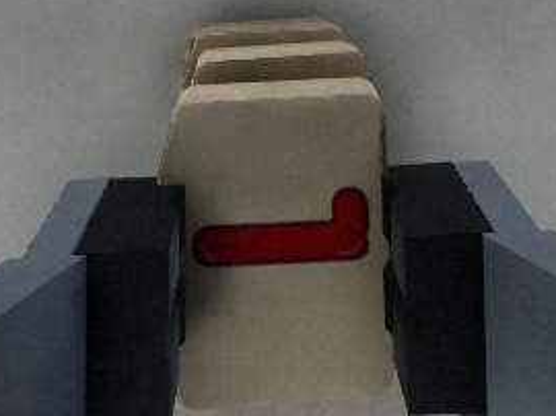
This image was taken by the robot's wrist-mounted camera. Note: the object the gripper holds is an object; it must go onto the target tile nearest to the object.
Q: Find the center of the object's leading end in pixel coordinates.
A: (274, 220)

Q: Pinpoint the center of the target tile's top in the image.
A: (281, 184)

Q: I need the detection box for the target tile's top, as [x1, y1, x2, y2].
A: [182, 51, 381, 326]

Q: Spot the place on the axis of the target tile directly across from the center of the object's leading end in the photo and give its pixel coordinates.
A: (287, 215)

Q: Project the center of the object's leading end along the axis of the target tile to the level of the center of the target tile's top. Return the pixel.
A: (269, 188)

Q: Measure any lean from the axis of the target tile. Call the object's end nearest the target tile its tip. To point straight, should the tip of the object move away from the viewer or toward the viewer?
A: away

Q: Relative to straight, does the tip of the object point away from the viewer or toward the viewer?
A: toward

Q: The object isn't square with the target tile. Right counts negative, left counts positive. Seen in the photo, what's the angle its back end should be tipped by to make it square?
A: -5°

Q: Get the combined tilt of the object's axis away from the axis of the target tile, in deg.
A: 5°
